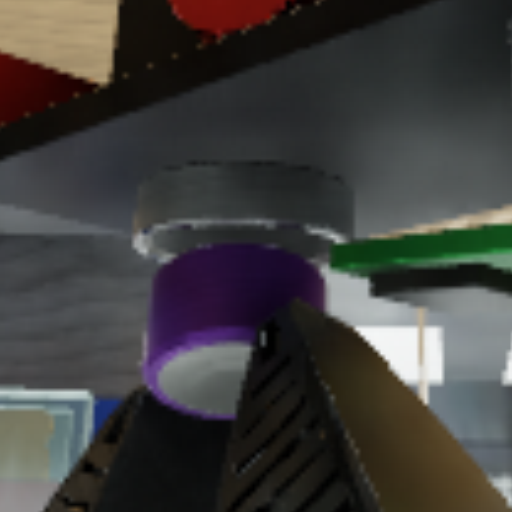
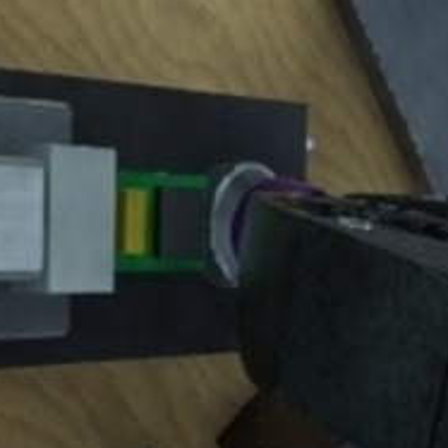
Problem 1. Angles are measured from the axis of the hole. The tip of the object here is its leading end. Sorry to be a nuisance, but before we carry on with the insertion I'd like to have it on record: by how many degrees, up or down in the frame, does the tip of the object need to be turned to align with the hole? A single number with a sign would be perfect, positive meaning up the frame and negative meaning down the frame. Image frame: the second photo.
-12.0°
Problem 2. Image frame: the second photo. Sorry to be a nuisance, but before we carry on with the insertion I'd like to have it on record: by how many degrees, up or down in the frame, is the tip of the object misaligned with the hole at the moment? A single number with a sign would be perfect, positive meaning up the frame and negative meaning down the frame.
+12.0°
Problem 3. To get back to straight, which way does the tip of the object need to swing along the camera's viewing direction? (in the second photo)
Toward the camera
